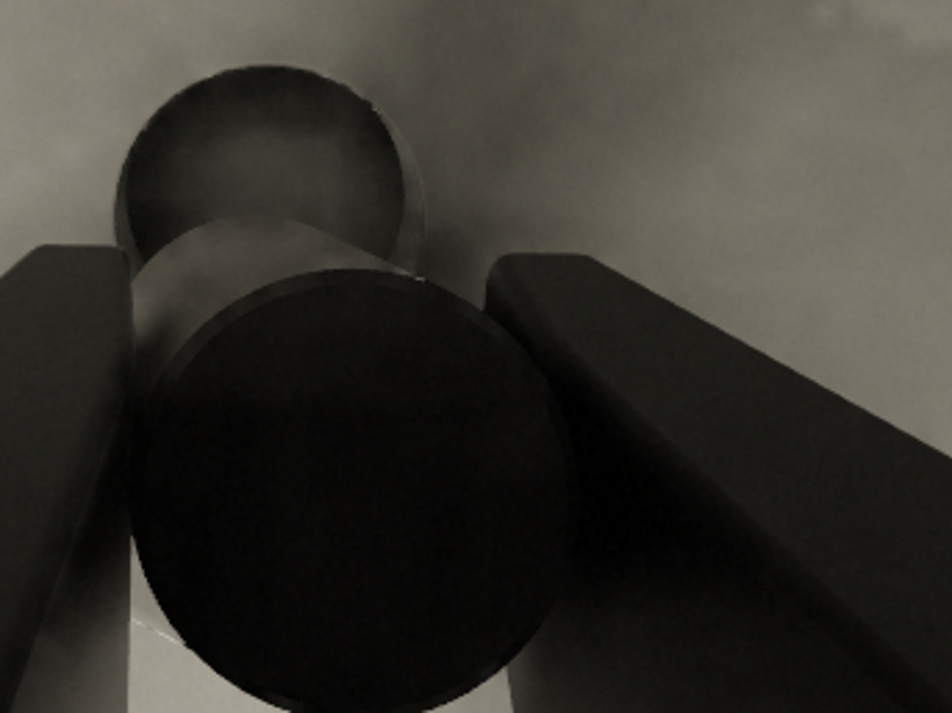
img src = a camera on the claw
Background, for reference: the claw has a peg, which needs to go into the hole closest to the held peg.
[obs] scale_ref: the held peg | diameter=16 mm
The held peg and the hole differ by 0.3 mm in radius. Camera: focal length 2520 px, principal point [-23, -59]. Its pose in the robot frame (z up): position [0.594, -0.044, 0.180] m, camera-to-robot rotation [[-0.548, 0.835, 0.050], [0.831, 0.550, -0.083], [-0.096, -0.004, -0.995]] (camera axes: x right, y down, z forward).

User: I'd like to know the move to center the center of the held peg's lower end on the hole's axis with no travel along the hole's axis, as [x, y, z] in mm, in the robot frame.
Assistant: [-6.9, -3.7, 0.0]
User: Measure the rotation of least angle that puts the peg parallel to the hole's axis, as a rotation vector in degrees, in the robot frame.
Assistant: [1, 5, 0]
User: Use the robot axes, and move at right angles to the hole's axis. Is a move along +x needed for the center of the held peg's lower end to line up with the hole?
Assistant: No
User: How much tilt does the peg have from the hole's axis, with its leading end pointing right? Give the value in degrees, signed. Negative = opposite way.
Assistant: -3
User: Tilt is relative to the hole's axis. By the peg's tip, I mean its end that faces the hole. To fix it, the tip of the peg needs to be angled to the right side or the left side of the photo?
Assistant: It needs to be angled to the right side.
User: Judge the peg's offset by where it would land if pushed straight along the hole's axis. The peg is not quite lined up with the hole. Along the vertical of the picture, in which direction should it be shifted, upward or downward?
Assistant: Upward
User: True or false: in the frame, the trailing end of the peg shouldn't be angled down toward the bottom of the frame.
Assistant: False
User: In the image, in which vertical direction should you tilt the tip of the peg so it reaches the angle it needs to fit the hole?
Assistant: Up
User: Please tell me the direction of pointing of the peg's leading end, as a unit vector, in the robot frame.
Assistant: [0.09, -0.01, -1.00]
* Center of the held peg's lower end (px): [255, 361]
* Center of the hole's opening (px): [268, 217]
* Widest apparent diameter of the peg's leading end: 295 px
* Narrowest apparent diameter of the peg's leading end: 289 px
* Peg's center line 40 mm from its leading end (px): [329, 460]
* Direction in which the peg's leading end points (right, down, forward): [0.04, 0.07, 1.00]
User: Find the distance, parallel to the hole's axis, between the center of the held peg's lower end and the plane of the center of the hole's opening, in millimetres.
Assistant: Hard to tell from nearly end-on: probably 0 to 14 mm. A look from the side would help.
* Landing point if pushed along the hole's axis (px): [255, 357]
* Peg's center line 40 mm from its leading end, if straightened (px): [268, 526]
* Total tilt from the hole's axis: 5 degrees
